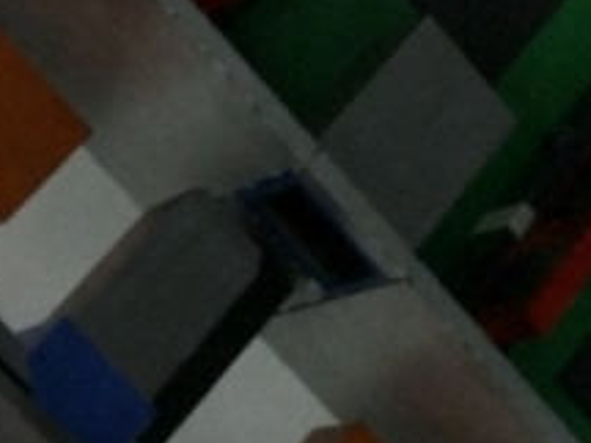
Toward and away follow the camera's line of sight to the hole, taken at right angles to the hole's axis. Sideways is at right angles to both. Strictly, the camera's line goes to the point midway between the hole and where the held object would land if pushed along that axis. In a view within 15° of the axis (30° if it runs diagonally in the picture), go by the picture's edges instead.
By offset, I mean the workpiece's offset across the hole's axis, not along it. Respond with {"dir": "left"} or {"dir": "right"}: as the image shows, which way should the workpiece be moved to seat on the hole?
{"dir": "right"}
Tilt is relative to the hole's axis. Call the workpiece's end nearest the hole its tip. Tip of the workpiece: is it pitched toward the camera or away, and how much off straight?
Away, 2.1°
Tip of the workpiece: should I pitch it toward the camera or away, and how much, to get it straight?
Toward, 2.1°
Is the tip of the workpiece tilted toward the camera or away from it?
away
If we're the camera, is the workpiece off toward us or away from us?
toward us
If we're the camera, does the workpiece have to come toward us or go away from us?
away from us
